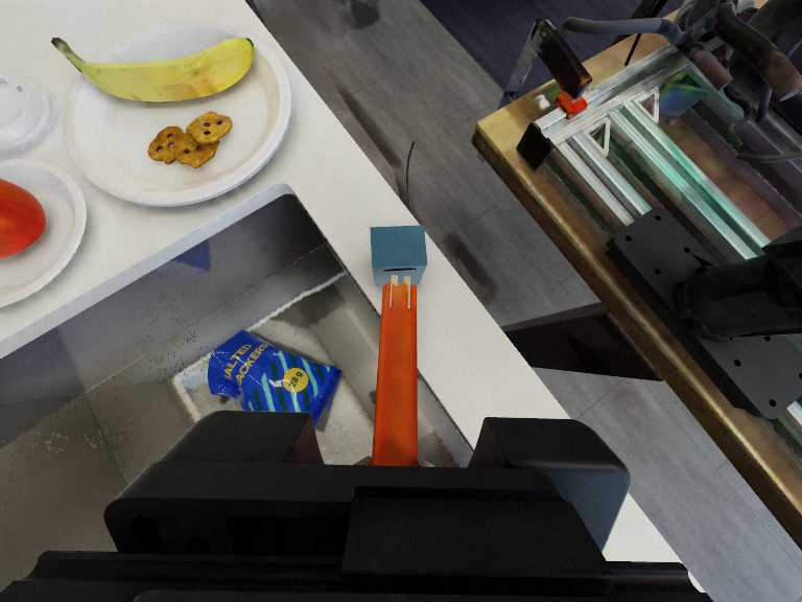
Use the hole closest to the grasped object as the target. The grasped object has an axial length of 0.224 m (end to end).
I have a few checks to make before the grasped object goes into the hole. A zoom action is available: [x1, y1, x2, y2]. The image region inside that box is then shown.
[330, 240, 500, 410]
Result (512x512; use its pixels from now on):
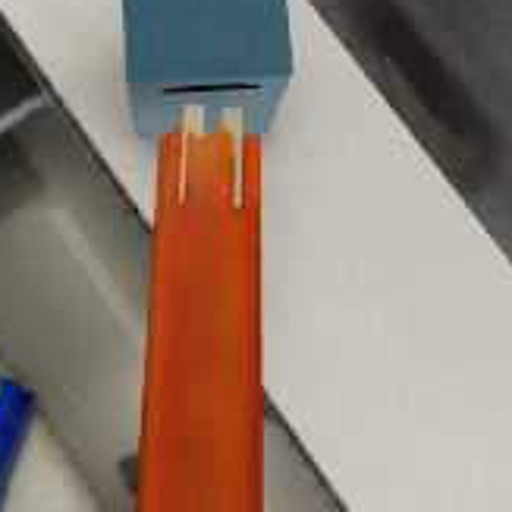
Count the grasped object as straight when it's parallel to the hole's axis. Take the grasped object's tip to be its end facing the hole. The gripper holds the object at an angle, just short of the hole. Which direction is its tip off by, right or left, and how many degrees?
Right, 5.0 degrees
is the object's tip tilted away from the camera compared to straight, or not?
yes
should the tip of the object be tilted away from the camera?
no
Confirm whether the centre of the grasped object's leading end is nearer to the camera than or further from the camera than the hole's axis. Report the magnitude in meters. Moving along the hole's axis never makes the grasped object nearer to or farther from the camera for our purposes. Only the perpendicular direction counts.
Unclear from this view: somewhere between 0.013 m nearer and 0.002 m nearer. I'd look again from closer, or from another side.
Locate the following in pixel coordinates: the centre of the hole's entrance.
(210, 87)
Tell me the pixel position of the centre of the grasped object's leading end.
(212, 109)
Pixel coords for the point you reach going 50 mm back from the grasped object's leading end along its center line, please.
(206, 295)
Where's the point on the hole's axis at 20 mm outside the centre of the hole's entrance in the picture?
(215, 162)
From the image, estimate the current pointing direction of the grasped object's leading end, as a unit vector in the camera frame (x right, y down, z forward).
[0.03, -0.88, 0.47]
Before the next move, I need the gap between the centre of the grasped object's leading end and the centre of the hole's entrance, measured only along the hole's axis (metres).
0.007 m
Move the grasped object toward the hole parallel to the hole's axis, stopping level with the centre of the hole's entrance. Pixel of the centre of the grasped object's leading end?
(211, 83)
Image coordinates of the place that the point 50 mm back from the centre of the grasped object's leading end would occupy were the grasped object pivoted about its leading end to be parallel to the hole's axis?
(227, 306)
